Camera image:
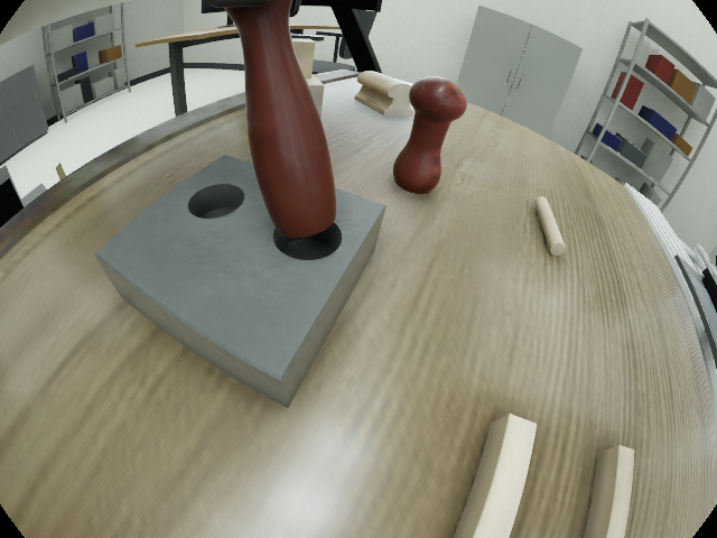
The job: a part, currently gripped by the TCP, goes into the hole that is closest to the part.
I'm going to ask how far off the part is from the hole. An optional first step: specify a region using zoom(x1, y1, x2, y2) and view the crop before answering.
zoom(70, 0, 510, 440)
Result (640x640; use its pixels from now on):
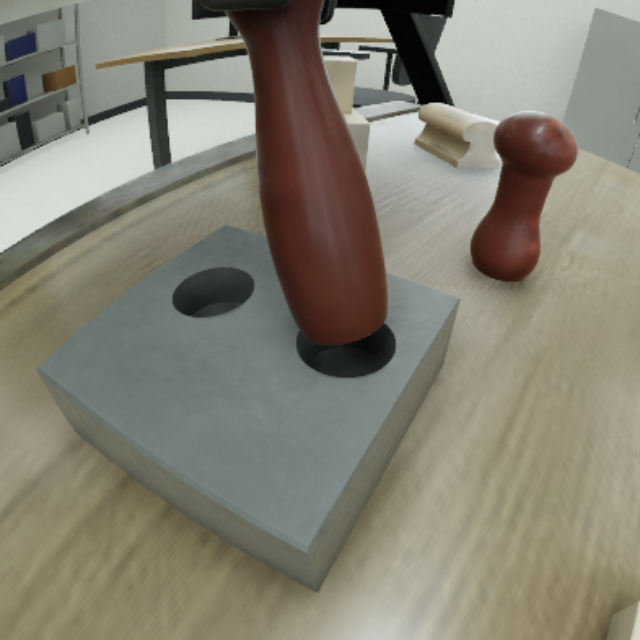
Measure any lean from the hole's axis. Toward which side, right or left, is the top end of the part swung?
left
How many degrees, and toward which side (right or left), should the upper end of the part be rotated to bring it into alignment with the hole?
14° to the right
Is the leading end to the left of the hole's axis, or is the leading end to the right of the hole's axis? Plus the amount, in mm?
0 mm
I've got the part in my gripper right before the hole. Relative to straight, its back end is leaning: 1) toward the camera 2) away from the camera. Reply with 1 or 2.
2
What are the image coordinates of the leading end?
(344,323)
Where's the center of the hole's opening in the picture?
(346,341)
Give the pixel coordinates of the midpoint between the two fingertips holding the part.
(269,14)
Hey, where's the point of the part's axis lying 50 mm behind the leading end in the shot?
(284,47)
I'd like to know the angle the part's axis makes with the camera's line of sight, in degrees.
63 degrees
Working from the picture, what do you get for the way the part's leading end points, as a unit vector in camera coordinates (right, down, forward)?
[0.12, 0.78, 0.62]
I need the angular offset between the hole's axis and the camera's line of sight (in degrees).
48 degrees
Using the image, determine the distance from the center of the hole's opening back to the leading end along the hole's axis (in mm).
4 mm
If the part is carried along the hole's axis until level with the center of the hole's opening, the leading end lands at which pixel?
(344,339)
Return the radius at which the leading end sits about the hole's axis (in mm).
1 mm
